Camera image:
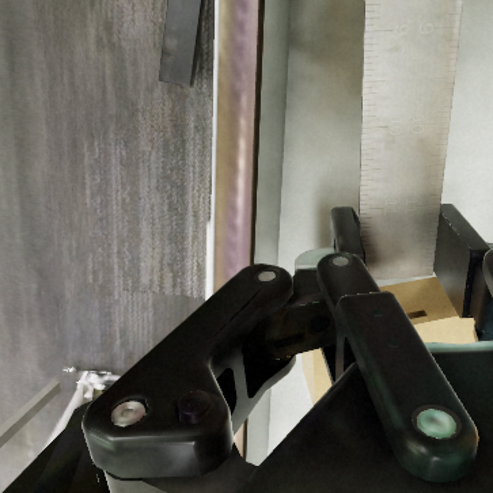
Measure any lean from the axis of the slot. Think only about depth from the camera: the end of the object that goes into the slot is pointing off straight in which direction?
Toward the camera

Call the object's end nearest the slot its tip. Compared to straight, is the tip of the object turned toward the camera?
Yes

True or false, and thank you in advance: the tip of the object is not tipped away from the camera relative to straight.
True

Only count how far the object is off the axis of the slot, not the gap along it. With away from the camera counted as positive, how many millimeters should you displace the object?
10.8 mm

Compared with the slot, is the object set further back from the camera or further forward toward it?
Further forward

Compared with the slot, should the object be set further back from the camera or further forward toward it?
Further back

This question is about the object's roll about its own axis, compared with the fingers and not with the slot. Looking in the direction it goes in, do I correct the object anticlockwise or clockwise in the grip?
clockwise

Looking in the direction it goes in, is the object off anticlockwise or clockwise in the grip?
anticlockwise

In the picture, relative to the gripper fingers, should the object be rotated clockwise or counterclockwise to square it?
It should be rotated clockwise.

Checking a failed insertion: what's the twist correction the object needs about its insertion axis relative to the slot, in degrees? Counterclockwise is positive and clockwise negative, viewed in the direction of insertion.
6°

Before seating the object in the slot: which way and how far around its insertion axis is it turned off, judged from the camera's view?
clockwise 6°
